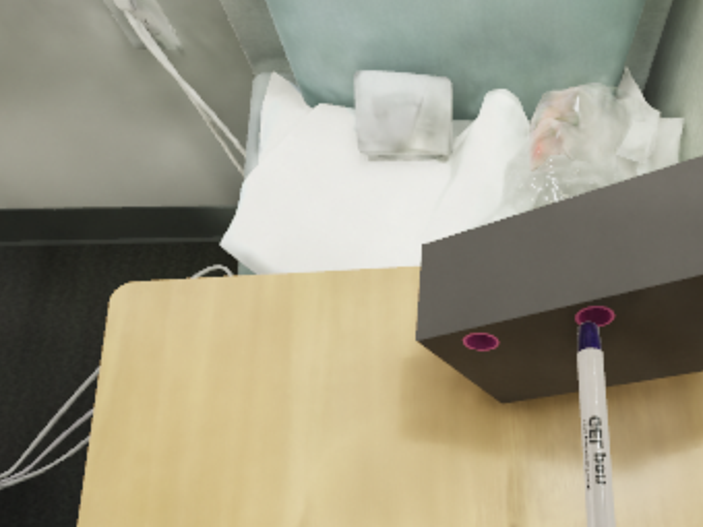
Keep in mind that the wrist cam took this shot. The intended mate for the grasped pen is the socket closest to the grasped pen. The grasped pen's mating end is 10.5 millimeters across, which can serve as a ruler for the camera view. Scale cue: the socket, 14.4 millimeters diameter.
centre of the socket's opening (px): [594, 317]
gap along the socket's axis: 5.4 mm
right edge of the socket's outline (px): [611, 315]
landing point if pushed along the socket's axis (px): [587, 312]
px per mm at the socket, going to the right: 2.3
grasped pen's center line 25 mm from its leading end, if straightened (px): [590, 378]
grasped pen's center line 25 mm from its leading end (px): [591, 377]
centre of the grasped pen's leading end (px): [587, 324]
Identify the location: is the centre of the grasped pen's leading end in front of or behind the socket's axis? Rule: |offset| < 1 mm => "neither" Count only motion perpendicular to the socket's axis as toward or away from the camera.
in front
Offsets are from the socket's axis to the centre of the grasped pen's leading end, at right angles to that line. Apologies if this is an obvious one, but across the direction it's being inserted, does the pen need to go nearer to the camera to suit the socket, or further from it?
further
